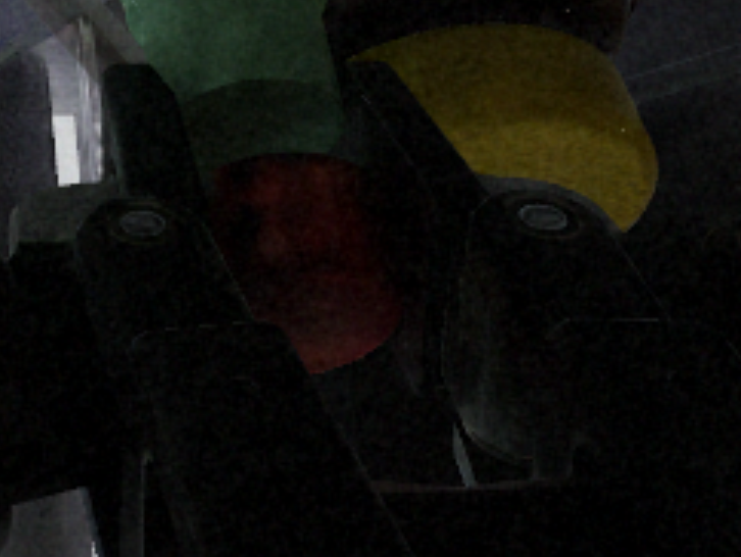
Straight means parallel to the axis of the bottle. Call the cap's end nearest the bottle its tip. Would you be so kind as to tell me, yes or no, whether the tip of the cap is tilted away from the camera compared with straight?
Yes

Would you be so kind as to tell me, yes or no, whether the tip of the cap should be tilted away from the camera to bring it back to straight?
No

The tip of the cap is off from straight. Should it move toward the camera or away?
toward
